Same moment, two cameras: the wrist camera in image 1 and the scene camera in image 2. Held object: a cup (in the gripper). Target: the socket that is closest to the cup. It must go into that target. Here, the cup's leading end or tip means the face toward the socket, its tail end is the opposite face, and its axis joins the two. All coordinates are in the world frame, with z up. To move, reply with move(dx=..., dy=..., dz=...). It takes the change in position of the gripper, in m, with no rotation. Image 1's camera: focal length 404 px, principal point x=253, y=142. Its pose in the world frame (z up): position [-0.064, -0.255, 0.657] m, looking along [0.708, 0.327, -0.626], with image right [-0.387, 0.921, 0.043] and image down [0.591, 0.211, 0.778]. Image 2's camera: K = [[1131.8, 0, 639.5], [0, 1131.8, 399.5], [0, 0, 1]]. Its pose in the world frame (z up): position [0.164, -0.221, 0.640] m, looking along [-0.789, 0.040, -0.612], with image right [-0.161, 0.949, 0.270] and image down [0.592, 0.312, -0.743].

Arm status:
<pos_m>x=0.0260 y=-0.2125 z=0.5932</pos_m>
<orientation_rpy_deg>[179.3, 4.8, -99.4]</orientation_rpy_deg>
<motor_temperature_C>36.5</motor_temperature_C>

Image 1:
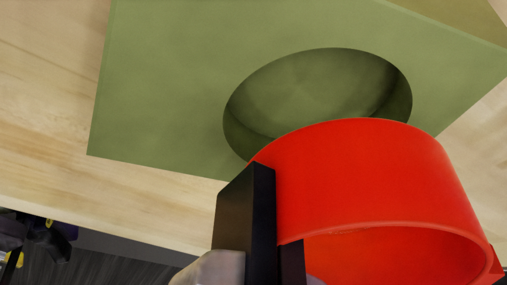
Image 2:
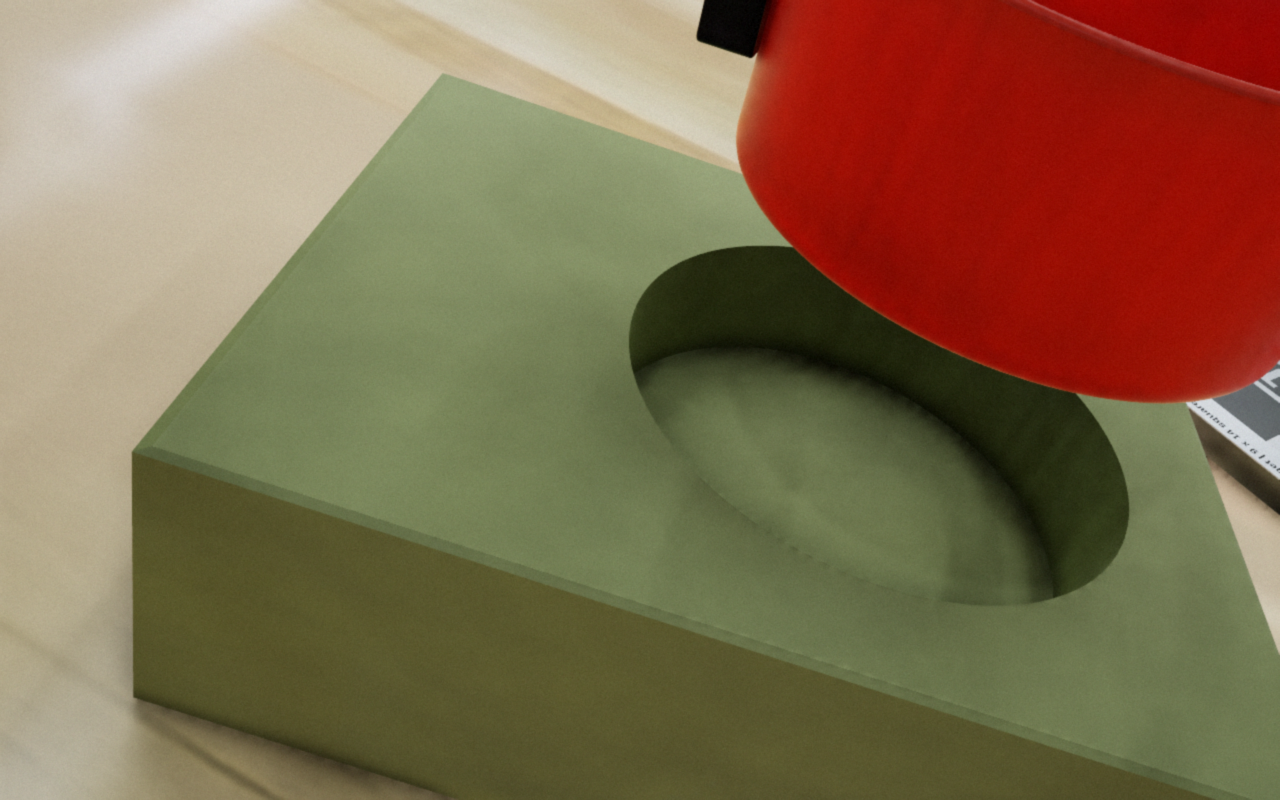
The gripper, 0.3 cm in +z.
move(dx=0.0000, dy=0.0000, dz=0.0030)
